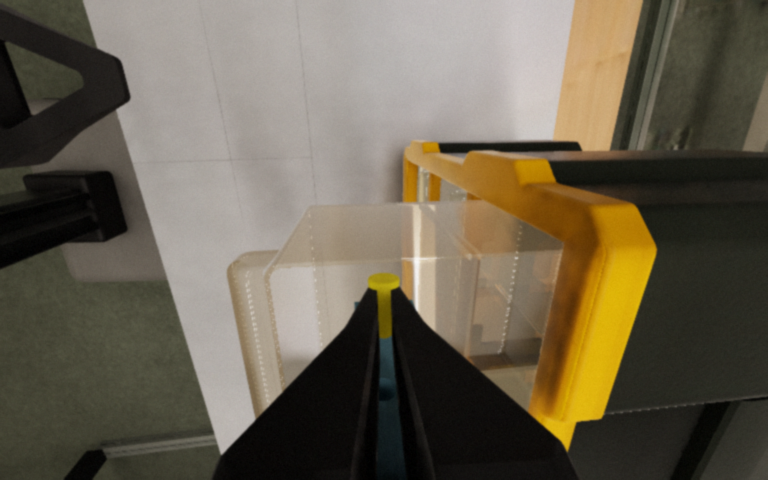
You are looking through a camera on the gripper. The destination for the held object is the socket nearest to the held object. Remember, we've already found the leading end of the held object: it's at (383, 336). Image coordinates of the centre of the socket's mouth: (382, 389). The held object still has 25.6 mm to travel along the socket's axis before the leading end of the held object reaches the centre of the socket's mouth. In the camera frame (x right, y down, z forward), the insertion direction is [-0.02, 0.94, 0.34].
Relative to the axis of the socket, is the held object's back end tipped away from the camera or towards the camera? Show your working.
Leading end at (383, 336)
20 mm back along its center line: (383, 288)
If it were straight, that would be at (384, 290)
The difference has a component of 2.9 px away from the camera
At about 1.36 px/mm, that's 2.9 / 1.36 = 2.1 mm
Its back end leans asin(2.1 / 20) = 6° that way, so its leading end points towards the camera
=> Away
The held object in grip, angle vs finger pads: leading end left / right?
Left
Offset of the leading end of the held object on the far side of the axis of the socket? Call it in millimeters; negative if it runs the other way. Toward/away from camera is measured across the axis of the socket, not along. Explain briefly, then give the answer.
Leading end at (383, 336), socket at (382, 389)
Gap along the axis ≈ 25.6 mm
Pushed straight in, it lands at (382, 388)
Its miss has a component of 1.0 px away from the camera
Scale that way ≈ 1.95 px/mm
Offset = 1.0 / 1.95 = 0.5 mm
=> 0.5
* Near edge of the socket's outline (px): (382, 401)
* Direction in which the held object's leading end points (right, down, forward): [0.00, 0.97, 0.24]
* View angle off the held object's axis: 58°
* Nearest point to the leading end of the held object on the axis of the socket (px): (383, 337)
